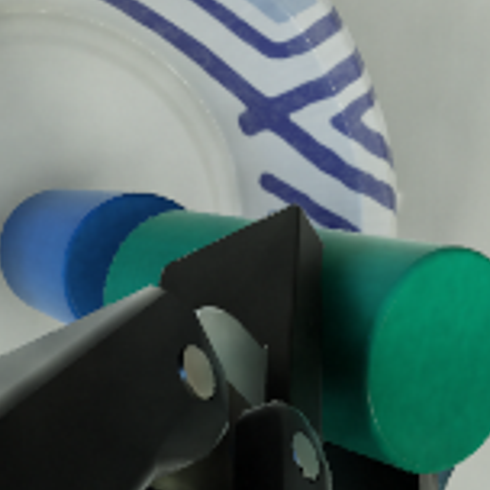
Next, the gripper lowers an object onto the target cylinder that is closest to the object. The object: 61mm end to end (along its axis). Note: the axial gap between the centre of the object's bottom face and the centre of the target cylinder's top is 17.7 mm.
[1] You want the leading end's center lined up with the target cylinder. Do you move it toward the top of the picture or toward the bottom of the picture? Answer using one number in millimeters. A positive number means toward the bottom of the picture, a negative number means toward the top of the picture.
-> -2.1
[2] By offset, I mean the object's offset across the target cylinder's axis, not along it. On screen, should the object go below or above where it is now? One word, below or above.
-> above
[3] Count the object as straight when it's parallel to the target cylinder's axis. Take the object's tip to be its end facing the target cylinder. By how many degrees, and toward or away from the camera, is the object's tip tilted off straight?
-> 13 degrees, toward the camera.
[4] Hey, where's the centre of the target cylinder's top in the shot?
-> (143, 273)
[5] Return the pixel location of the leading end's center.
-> (175, 294)
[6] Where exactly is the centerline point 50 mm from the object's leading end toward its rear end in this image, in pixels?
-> (388, 347)
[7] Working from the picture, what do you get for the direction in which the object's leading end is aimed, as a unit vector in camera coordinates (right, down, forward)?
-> [-0.61, -0.17, 0.78]
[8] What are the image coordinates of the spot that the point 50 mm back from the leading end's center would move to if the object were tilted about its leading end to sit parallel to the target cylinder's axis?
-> (318, 334)
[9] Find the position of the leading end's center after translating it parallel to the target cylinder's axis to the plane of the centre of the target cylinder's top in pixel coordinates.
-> (141, 285)
